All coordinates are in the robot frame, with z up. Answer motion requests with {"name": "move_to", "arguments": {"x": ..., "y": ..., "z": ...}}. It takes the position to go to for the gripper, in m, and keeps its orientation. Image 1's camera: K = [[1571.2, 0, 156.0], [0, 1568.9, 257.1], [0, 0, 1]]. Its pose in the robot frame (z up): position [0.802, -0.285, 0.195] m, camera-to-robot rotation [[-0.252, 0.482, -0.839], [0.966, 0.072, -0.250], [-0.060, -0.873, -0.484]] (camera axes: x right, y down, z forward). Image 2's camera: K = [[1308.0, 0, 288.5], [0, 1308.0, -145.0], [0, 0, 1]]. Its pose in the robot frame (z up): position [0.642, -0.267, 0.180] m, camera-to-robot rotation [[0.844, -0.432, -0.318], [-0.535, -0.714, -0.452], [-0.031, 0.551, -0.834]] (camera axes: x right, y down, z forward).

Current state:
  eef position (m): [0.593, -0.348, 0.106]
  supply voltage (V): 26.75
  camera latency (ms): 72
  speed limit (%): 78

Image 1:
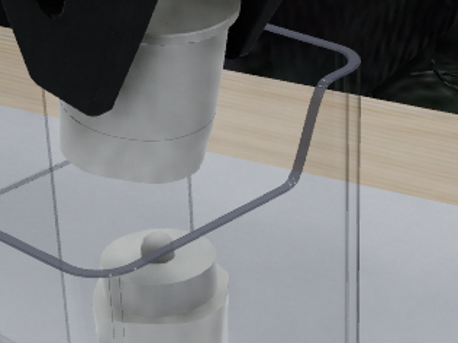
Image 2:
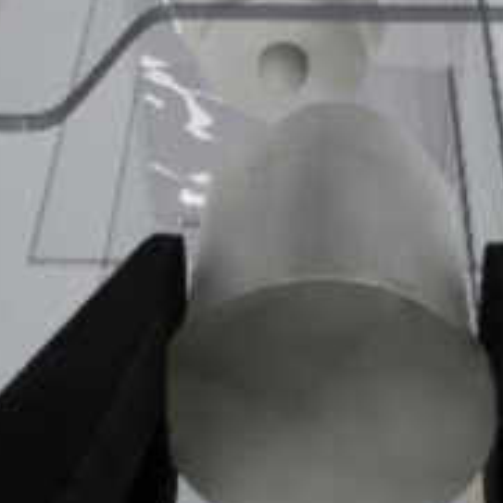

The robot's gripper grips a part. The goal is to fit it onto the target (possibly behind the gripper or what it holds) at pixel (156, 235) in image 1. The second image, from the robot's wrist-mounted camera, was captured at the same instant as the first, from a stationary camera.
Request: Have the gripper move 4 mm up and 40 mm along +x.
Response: {"name": "move_to", "arguments": {"x": 0.633, "y": -0.348, "z": 0.110}}
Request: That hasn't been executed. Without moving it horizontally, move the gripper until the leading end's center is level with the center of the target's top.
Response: {"name": "move_to", "arguments": {"x": 0.593, "y": -0.348, "z": 0.086}}
